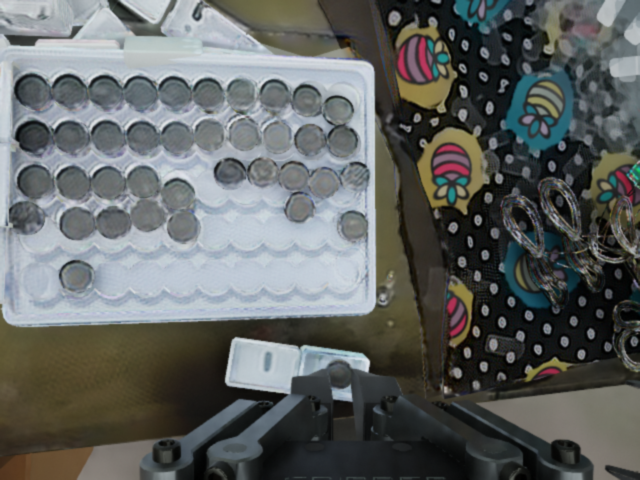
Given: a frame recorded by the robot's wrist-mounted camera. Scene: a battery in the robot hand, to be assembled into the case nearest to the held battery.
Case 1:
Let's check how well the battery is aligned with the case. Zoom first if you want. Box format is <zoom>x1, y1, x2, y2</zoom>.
<zoom>250, 290, 400, 440</zoom>
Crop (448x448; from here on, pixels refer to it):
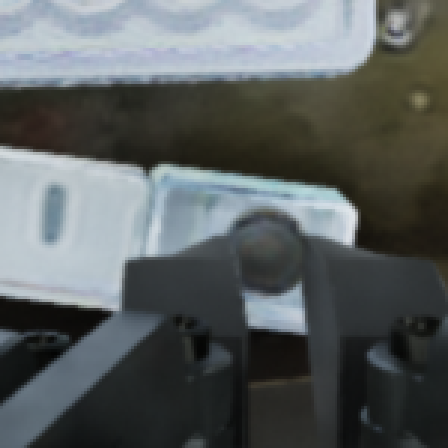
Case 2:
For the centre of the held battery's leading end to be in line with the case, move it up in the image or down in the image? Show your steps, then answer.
Leading end at (264, 247), case at (249, 257)
Gap along the axis ≈ 2.9 mm
Pushed straight in, it lands at (260, 242)
Its miss has a component of 14.9 px up in the image
Scale that way ≈ 7.57 px/mm
Offset = 14.9 / 7.57 = 2.0 mm
So: down
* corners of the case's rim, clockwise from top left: (167, 186), (349, 212), (329, 327), (147, 303)
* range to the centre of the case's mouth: 23.6 cm
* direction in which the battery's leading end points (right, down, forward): [-0.02, -0.09, 1.00]
